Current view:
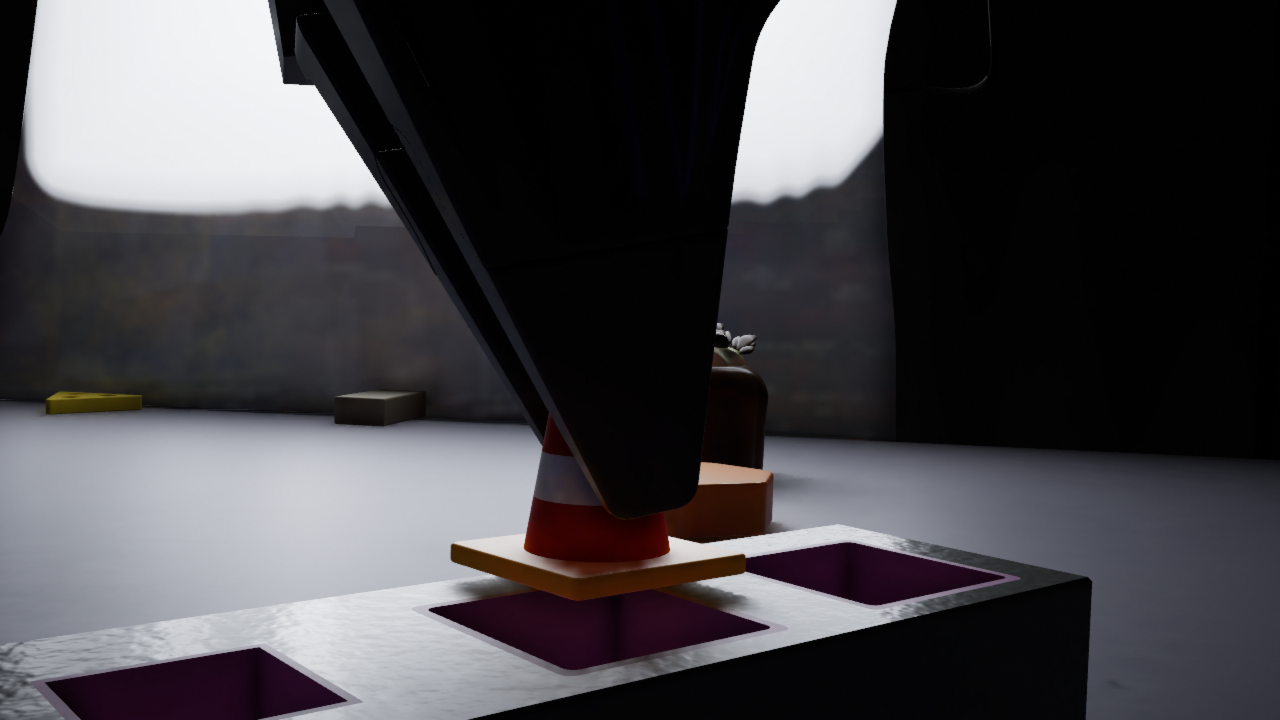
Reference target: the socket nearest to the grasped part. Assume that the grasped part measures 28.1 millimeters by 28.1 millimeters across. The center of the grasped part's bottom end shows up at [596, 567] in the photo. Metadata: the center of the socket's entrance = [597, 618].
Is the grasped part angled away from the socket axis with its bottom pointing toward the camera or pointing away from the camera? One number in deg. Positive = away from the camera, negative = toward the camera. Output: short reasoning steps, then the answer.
Bottom at [596, 567]
10 mm back along its center line: [598, 491]
If it were straight, that would be at [598, 491]
The difference has a component of 0.2 px away from the camera
At about 1.22 px/mm, that's 0.2 / 1.22 = 0.2 mm
Its rear end leans asin(0.2 / 10) = 1° that way, so its bottom points toward the camera
Final answer: -1
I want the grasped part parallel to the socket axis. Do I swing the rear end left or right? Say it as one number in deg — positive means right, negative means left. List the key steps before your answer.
Bottom at [596, 567]
10 mm back along its center line: [598, 491]
If it were straight, that would be at [598, 491]
The difference has a component of 0.3 px left
At about 7.7 px/mm, that's 0.3 / 7.7 = 0.0 mm
Its rear end leans asin(0.0 / 10) = 0° that way
Final answer: 0
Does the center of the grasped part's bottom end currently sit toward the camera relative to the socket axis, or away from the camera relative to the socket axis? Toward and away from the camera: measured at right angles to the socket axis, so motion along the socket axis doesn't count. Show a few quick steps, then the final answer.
Bottom at [596, 567], socket at [597, 618]
Gap along the axis ≈ 2.3 mm
Pushed straight in, it lands at [596, 585]
Its miss has a component of 32.9 px away from the camera
Scale that way ≈ 2.01 px/mm
Offset = 32.9 / 2.01 = 16.4 mm
Final answer: Away
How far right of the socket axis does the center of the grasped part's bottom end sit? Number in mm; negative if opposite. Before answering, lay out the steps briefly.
Bottom at [596, 567], socket at [597, 618]
Gap along the axis ≈ 2.3 mm
Pushed straight in, it lands at [596, 585]
Its miss has a component of 1.8 px left
Scale that way ≈ 8.09 px/mm
Offset = 1.8 / 8.09 = 0.2 mm
Final answer: -0.2
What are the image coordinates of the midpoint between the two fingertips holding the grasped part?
[620, 498]
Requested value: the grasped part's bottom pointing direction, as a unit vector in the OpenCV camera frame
[-0.02, 1.00, 0.03]
